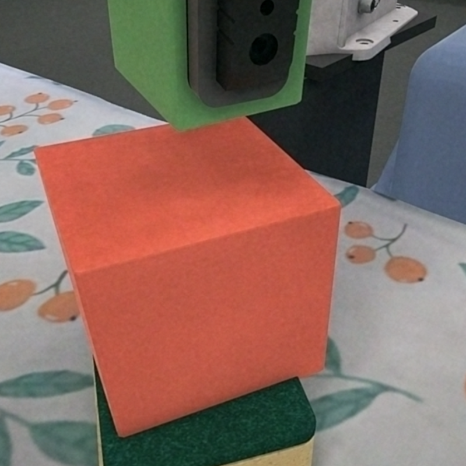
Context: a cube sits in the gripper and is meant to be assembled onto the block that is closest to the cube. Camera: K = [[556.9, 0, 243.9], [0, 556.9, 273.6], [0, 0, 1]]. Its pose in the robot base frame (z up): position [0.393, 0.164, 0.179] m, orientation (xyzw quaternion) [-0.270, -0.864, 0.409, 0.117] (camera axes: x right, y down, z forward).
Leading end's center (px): (205, 85)
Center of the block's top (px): (173, 172)
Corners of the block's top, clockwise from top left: (32, 147), (241, 106), (344, 203), (69, 276)
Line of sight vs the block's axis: 61°
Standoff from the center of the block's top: 25 mm
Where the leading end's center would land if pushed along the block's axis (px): (211, 170)
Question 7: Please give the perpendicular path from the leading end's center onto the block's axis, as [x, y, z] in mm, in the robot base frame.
[9.6, -5.1, 0.0]
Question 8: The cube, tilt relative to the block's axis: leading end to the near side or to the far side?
Far side
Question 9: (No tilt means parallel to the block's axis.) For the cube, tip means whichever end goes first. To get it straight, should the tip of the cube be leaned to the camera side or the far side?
Lean it 7° to the camera side.
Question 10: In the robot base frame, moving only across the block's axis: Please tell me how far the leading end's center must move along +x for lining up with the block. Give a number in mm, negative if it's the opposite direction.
+10
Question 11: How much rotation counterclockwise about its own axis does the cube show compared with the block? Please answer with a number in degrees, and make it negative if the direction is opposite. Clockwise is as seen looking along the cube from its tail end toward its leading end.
+3
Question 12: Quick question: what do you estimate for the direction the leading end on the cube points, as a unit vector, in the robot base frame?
[-0.03, -0.12, -0.99]
